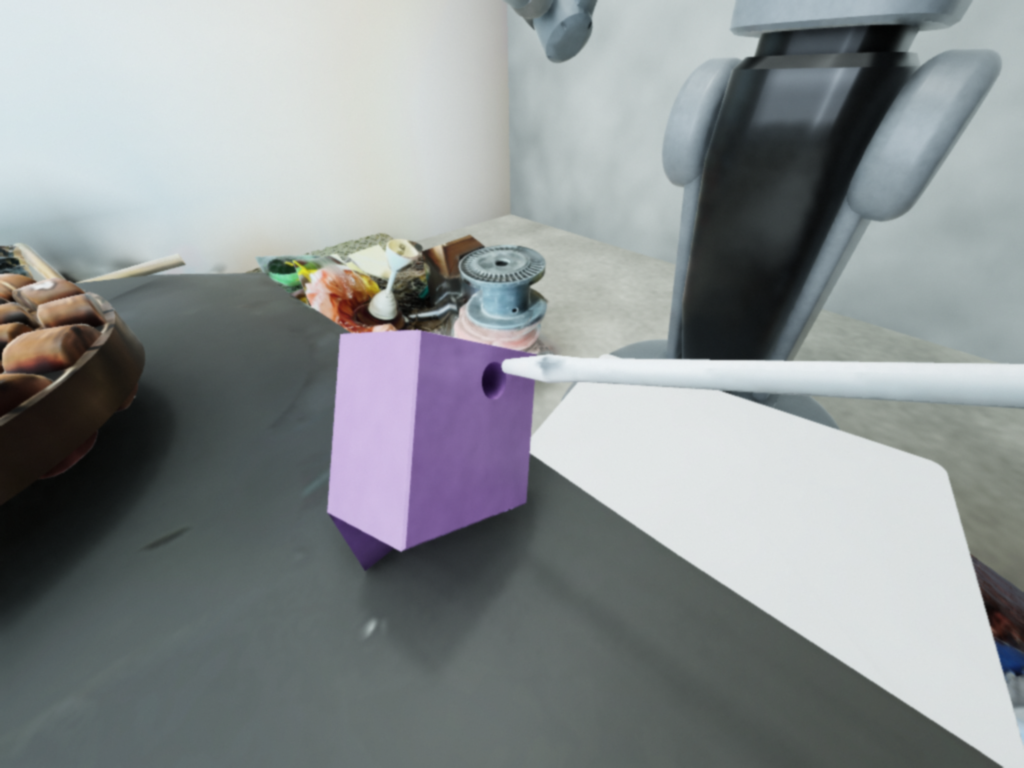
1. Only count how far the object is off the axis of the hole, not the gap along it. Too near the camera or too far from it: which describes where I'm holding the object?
Too near the camera.
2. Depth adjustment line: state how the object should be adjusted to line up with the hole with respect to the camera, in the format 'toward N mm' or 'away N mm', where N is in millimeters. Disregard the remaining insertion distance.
away 1.2 mm
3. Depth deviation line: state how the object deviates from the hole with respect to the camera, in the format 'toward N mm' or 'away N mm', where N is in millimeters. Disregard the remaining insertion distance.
toward 1.2 mm
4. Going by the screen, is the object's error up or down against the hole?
The error is up on the screen.
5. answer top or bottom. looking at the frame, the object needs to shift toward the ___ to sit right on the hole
bottom
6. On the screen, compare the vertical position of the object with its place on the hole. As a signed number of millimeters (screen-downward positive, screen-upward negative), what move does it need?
+3.3 mm
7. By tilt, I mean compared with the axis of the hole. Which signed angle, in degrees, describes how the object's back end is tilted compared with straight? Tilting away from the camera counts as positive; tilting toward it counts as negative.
-3.7°
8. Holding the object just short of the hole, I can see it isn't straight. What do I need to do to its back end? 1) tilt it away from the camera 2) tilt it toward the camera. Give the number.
1
